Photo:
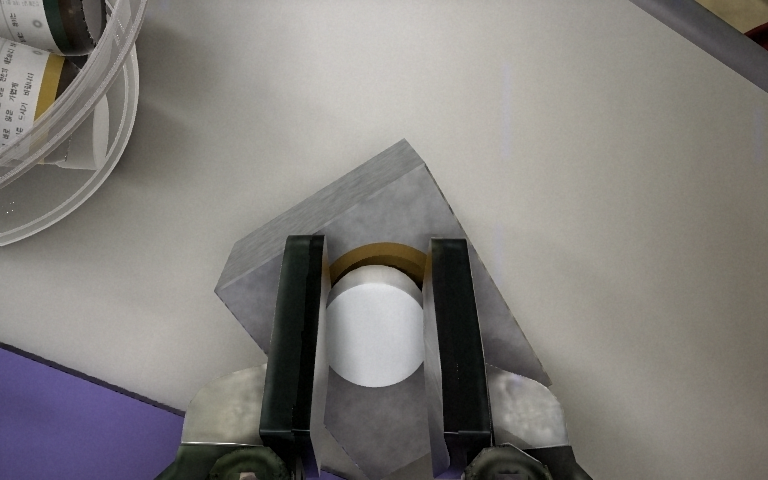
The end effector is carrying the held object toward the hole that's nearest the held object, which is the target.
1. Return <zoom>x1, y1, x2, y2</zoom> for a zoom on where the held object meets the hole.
<zoom>220, 210, 430, 420</zoom>
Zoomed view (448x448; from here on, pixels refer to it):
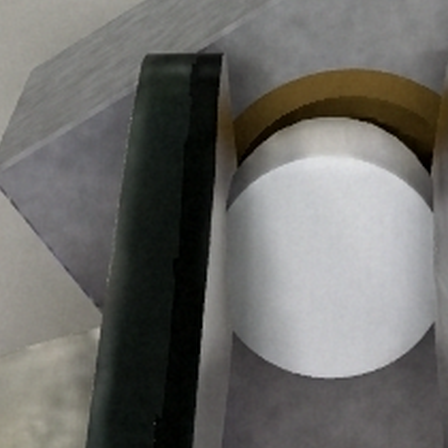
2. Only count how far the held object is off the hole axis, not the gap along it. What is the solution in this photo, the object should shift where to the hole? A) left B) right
B
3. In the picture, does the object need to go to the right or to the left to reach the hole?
It needs to go to the right.
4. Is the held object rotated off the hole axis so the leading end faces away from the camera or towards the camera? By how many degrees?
Away, 8°
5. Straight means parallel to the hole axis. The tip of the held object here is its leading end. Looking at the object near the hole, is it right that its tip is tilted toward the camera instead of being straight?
No
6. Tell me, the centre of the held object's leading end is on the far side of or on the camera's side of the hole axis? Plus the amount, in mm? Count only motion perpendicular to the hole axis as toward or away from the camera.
Camera's side, 0.7 mm
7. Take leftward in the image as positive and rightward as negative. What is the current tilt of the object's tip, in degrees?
-5°
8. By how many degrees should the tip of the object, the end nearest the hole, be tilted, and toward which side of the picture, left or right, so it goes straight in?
5° to the left
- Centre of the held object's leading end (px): (332, 216)
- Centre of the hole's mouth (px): (347, 208)
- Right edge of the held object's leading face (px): (435, 197)
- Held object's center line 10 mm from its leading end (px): (330, 255)
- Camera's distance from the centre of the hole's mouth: 11.8 cm
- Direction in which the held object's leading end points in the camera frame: [0.01, -0.22, 0.97]
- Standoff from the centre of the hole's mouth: 2.5 mm
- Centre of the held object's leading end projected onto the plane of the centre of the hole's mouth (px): (330, 205)
